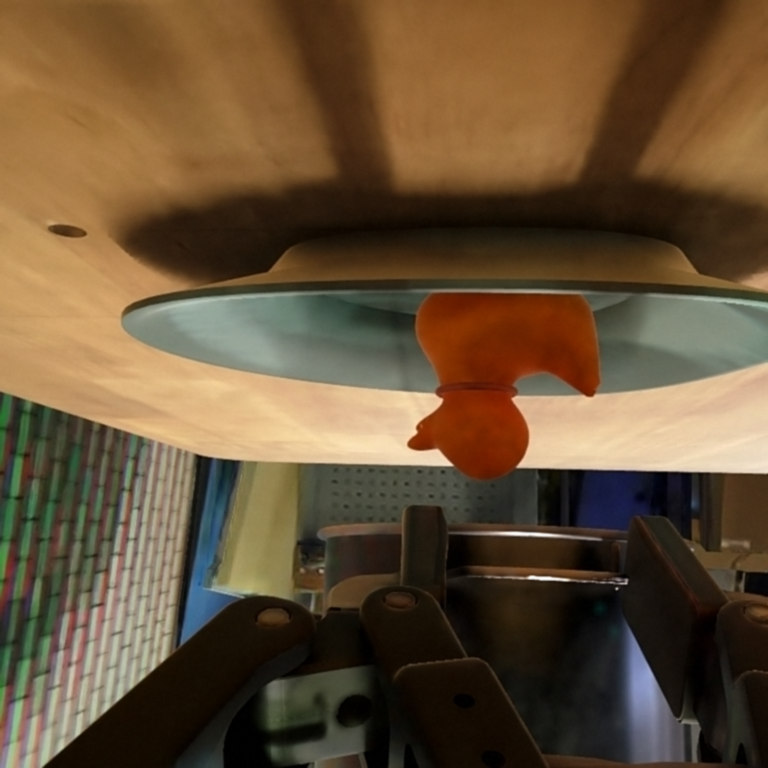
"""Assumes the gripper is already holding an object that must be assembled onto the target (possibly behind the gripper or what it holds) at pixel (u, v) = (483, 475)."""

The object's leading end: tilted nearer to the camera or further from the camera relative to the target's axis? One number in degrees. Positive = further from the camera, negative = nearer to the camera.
+4
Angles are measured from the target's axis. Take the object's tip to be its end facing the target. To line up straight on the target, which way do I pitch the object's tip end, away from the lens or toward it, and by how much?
Toward the lens, 4°
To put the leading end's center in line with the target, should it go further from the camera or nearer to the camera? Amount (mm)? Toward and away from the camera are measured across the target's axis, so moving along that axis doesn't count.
Hard to tell from this view: probably between 18.0 mm nearer and 3.0 mm nearer. I'd look again from closer, or from another side.
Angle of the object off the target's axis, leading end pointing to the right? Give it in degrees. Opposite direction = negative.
0
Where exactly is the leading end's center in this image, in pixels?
[500, 537]
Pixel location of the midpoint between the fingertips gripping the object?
[530, 552]
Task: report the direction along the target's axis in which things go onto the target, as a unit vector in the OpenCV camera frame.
[0.03, -0.98, 0.18]
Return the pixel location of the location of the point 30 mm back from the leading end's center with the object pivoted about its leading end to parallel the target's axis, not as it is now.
[499, 657]
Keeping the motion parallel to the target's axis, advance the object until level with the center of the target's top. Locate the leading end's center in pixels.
[500, 477]
